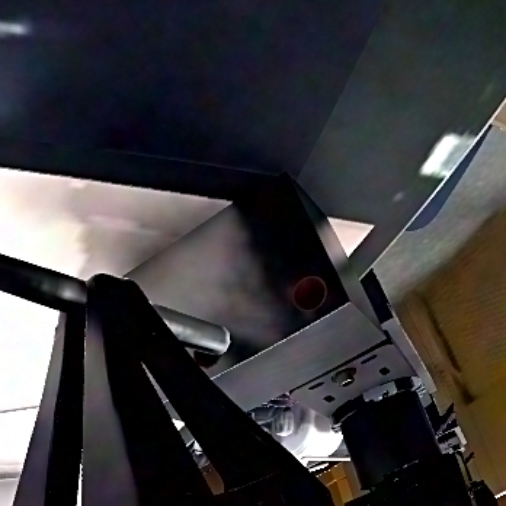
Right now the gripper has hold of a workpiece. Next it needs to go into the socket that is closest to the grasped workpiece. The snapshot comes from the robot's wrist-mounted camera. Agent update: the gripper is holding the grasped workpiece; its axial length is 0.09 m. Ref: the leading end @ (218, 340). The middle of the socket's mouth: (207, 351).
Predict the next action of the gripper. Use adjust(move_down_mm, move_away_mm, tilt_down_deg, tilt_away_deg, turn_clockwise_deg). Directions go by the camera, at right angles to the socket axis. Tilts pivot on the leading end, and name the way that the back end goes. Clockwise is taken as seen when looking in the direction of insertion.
adjust(4.6, 5.8, -7, -4, 0)
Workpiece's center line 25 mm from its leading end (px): (164, 324)
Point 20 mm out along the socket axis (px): (172, 334)
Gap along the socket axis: 5.3 mm
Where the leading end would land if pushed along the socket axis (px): (226, 345)
